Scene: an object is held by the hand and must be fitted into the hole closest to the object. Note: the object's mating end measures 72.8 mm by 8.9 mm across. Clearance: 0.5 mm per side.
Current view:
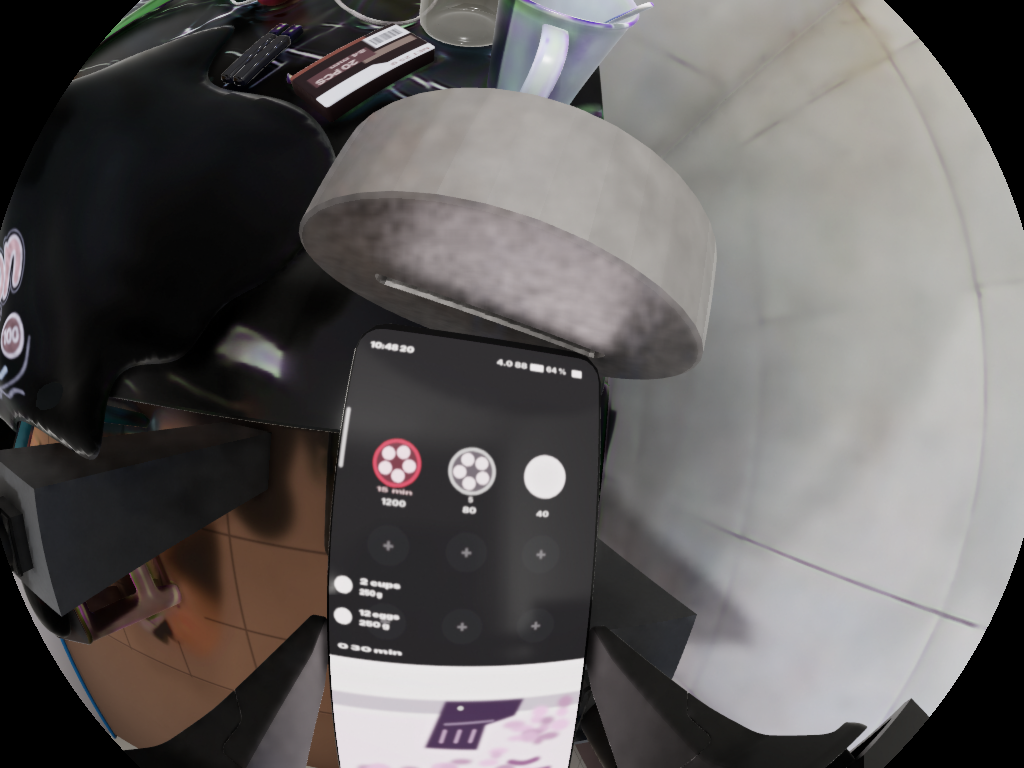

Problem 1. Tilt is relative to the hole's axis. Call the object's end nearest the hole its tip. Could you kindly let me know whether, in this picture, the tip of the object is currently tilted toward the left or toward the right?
The tip is tilted toward the left.
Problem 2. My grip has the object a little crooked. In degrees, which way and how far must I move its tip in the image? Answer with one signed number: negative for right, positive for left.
-11°
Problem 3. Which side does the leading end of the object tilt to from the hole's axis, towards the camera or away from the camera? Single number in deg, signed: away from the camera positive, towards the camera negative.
13
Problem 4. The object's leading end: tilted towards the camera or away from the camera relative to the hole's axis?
away
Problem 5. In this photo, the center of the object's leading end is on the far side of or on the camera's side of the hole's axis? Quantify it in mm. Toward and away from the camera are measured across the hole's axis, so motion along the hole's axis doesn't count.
far side, 0.1 mm
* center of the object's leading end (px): (484, 339)
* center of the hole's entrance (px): (491, 316)
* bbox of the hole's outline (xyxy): [376, 273, 603, 357]
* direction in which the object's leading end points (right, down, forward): [0.06, -0.95, 0.29]
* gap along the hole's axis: 7.2 mm
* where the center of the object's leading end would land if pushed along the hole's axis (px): (492, 317)
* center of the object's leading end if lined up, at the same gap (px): (484, 339)
